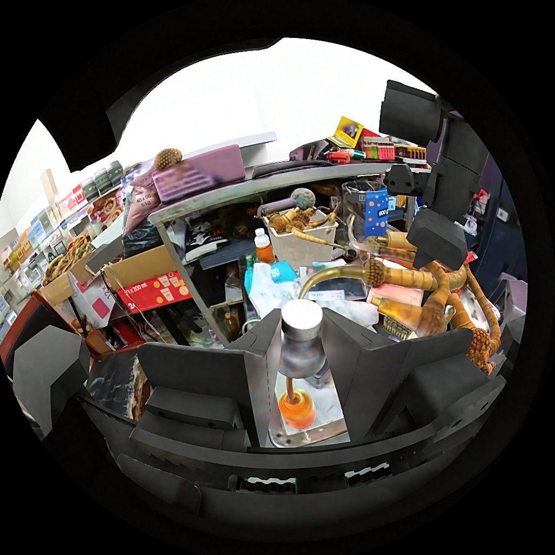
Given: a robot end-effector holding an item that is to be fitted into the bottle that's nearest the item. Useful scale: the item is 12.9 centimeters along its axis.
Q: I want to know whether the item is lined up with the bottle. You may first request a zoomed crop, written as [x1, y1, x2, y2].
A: [240, 350, 340, 450]
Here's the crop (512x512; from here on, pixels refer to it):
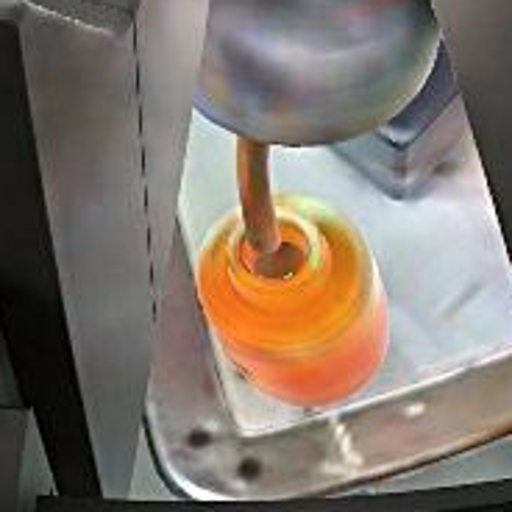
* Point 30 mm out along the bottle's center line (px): [256, 204]
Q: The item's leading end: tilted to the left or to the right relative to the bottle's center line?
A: Left
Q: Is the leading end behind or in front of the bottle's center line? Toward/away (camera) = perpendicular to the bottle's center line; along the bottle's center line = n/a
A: In front
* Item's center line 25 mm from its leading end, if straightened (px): [246, 202]
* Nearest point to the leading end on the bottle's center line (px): [266, 228]
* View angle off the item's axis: 20°
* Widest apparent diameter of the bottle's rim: 68 px
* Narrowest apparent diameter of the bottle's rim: 61 px
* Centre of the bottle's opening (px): [274, 247]
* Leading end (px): [263, 241]
